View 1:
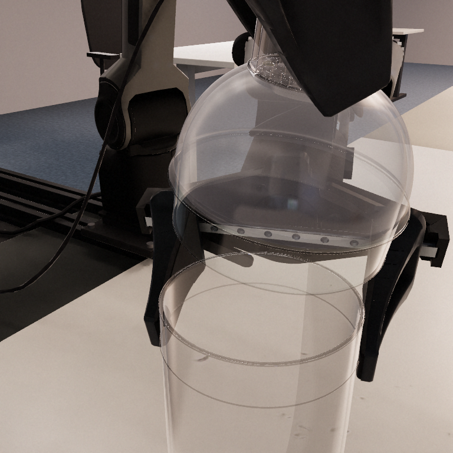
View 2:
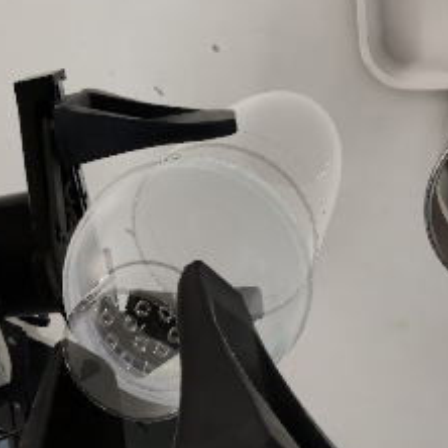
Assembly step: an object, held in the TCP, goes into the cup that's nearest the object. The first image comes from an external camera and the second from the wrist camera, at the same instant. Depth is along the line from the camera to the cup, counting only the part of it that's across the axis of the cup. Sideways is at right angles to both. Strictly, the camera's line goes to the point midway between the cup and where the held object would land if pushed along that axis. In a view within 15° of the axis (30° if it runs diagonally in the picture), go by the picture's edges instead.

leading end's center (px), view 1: (279, 224)
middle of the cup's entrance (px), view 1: (260, 298)
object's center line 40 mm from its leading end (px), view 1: (300, 125)
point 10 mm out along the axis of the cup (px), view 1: (261, 277)
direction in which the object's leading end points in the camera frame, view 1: [-0.12, 0.83, 0.54]
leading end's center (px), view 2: (200, 263)
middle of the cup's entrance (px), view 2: (220, 237)
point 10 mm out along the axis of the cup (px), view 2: (213, 247)
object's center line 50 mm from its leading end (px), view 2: (160, 318)
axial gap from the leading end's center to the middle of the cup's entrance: 37.1 mm
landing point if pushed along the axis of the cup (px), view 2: (228, 223)
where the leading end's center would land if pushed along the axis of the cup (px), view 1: (274, 306)
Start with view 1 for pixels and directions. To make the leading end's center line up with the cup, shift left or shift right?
left
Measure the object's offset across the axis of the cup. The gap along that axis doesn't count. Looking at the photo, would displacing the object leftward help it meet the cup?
Yes
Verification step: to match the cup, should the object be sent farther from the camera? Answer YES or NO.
YES
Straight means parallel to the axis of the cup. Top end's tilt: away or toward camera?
toward
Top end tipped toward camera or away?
toward
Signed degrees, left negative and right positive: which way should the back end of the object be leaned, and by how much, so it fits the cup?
-8°
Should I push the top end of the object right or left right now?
Left
